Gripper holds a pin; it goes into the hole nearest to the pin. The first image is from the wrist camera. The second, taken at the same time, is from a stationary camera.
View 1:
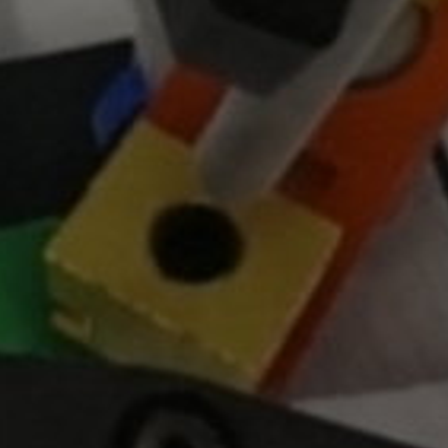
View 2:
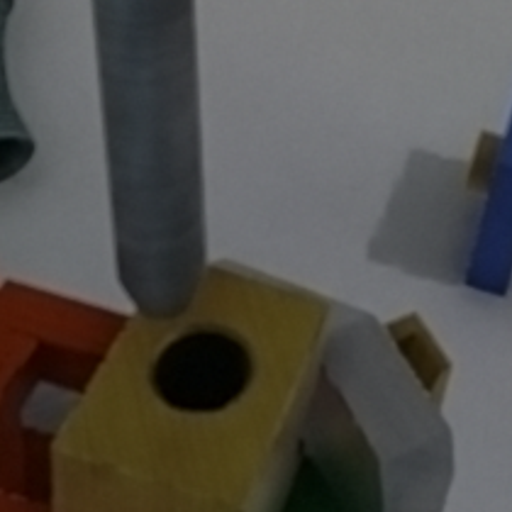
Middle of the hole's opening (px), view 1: (195, 243)
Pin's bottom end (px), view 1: (223, 182)
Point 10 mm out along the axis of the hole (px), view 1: (202, 207)
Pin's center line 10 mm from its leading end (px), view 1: (254, 136)
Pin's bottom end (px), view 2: (164, 302)
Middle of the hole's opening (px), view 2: (204, 367)
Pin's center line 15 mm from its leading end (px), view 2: (155, 167)
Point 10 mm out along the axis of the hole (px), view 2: (209, 299)
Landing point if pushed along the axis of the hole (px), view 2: (163, 354)
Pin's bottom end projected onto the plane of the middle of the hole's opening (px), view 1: (217, 210)
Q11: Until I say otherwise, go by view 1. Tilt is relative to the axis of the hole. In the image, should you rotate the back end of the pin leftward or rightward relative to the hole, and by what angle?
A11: Leftward, 10°
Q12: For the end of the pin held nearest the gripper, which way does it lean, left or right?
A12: right
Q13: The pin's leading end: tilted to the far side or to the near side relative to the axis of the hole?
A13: Near side
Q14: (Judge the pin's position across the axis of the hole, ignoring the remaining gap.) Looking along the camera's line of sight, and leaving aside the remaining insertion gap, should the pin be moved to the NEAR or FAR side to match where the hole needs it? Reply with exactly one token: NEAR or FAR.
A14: NEAR
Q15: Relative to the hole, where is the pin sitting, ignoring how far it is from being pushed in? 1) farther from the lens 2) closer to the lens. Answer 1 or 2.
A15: 1
